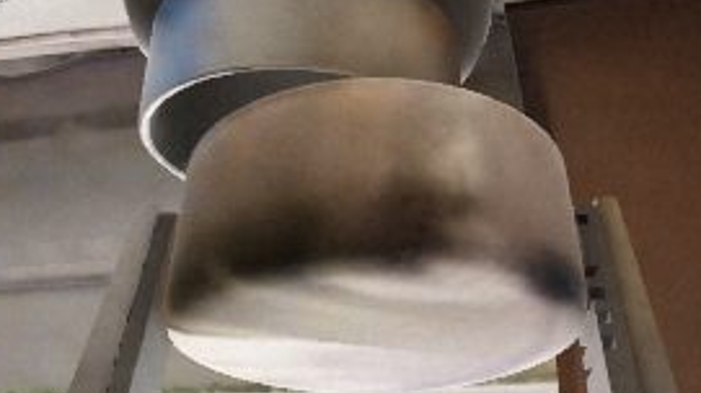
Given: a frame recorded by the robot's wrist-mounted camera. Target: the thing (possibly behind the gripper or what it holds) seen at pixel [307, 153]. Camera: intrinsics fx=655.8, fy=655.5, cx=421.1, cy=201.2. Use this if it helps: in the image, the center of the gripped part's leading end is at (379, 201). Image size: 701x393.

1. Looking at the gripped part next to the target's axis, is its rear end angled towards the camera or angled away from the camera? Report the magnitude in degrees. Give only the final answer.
8° towards

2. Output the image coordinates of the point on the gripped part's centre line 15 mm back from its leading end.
(380, 275)

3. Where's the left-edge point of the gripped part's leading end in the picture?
(189, 196)

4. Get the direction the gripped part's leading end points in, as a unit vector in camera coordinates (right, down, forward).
[-0.04, -0.86, 0.51]

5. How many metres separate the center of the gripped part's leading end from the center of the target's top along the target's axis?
0.0094 m

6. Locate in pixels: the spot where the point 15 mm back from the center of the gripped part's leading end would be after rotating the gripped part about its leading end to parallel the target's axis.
(379, 280)

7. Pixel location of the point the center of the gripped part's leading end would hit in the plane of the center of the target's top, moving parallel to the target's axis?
(379, 155)

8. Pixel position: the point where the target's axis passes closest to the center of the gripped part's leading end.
(304, 199)

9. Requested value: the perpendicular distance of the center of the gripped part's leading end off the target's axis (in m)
0.0137
